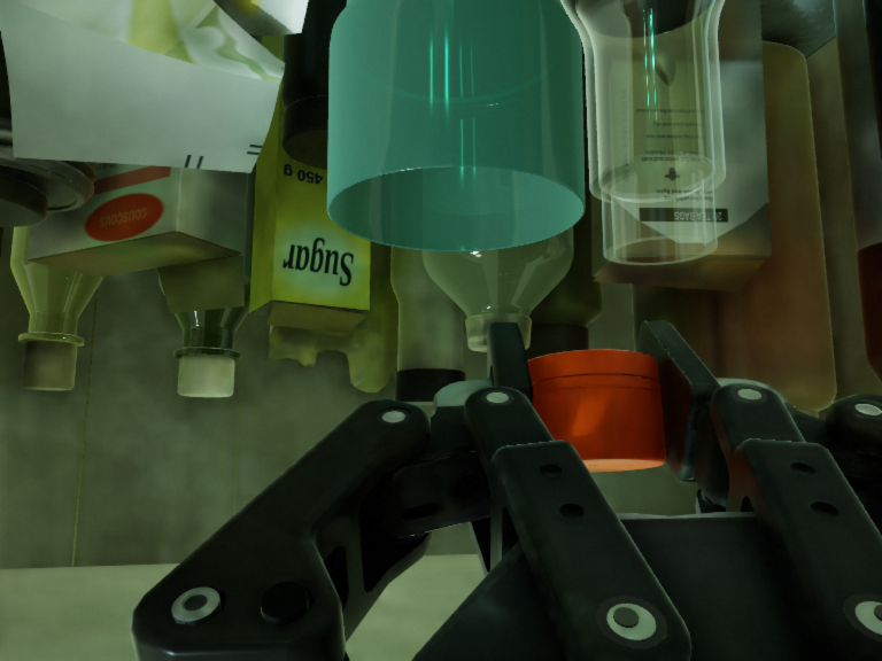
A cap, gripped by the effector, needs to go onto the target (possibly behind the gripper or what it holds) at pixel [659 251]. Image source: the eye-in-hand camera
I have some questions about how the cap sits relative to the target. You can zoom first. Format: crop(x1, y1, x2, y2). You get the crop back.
crop(390, 60, 860, 530)
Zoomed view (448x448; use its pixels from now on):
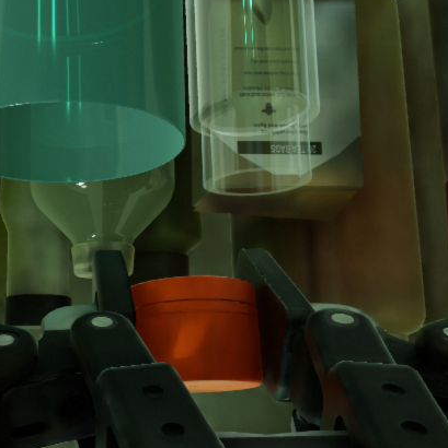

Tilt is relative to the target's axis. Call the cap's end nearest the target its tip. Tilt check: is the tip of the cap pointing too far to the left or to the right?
left

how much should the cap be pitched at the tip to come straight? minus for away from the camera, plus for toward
+6.9°

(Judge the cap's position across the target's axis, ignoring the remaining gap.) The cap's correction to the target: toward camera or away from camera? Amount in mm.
Away from camera, 8.4 mm.

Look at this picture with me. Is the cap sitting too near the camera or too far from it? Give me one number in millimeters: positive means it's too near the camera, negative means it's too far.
+8.4 mm

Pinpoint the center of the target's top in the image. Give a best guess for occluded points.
[256, 182]

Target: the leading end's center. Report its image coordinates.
[185, 292]

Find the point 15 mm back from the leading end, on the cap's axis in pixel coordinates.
[190, 354]

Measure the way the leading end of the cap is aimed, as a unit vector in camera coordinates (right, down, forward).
[-0.01, -0.96, 0.28]

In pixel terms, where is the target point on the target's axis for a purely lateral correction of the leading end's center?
[261, 294]

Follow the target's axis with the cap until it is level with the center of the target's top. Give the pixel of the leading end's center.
[182, 178]
